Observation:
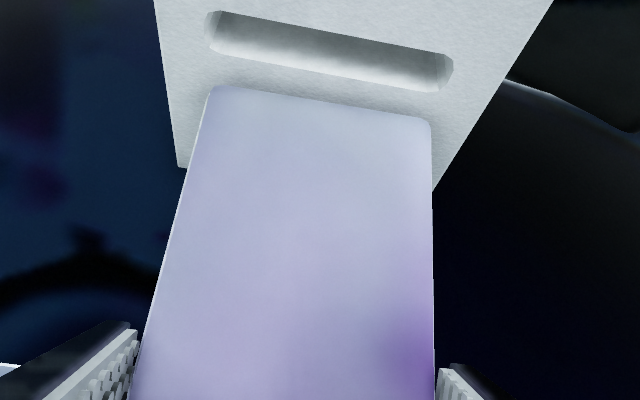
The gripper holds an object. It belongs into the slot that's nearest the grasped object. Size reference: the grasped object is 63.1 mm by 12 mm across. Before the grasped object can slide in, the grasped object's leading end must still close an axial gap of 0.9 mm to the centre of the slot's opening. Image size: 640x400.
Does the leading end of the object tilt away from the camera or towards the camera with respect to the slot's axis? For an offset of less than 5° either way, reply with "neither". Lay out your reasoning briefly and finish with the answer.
If it were straight, the object would be seen about 44° from end-on
It's seen about 52° from end-on
Its tail end leans 52 - 44 = 8° away from the camera, so its leading end points towards the camera
=> Towards

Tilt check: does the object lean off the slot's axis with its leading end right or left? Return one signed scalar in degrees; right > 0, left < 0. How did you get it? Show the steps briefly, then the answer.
Leading end at [321, 108]
50 mm back along its center line: [301, 277]
If it were straight, that would be at [303, 266]
The difference has a component of 1.2 px left
At about 4.36 px/mm, that's 1.2 / 4.36 = 0.3 mm
Its tail end leans asin(0.3 / 50) = 0° that way
=> 0

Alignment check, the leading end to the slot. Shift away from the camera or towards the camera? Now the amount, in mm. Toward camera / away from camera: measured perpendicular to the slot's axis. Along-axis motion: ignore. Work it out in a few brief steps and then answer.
Leading end at [321, 108], slot at [330, 54]
Gap along the axis ≈ 0.9 mm
Pushed straight in, it lands at [322, 106]
Its miss has a component of 52.9 px away from the camera
Scale that way ≈ 2.91 px/mm
Offset = 52.9 / 2.91 = 18.2 mm
=> 18.2 mm towards

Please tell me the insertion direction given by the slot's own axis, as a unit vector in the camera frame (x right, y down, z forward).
[0.08, -0.81, 0.57]

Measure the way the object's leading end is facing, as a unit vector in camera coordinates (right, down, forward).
[0.10, -0.89, 0.45]
